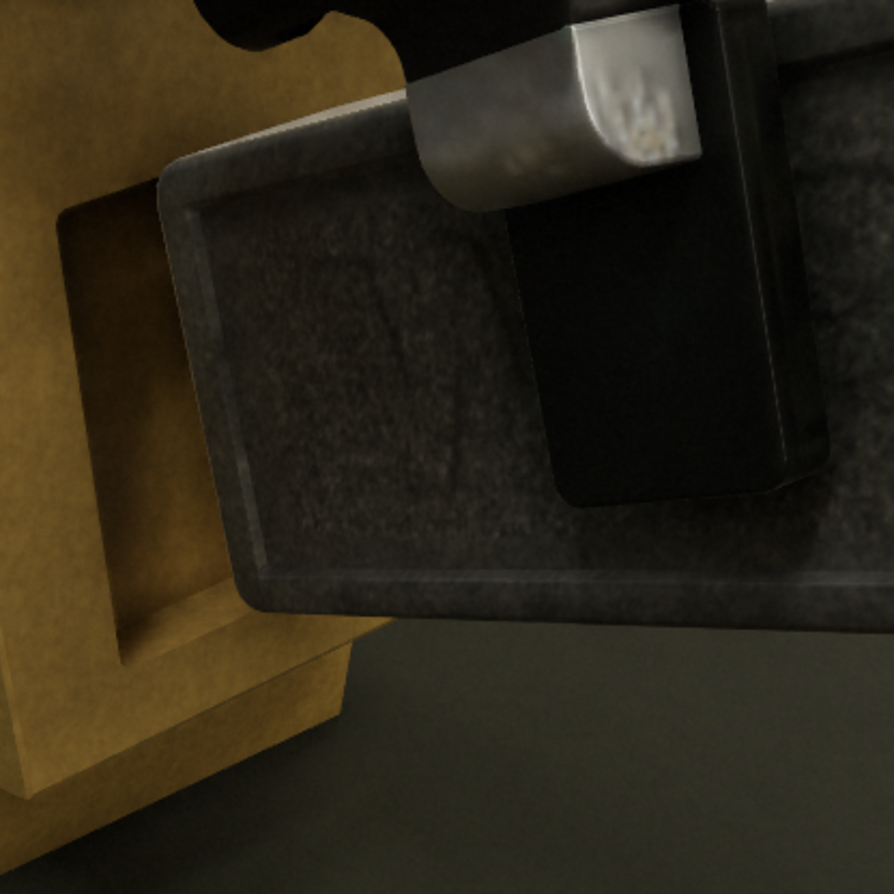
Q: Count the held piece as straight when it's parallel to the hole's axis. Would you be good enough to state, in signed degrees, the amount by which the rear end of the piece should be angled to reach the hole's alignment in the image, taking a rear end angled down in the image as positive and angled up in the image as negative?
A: +9°
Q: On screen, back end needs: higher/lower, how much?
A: Lower, 9°
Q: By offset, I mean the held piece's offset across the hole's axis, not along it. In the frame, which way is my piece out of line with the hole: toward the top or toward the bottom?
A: top
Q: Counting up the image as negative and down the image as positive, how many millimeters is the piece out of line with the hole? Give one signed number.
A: -6 mm
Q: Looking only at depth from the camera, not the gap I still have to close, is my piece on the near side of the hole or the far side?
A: It's on the far side.
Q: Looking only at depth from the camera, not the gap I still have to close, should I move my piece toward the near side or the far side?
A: Toward the near side.
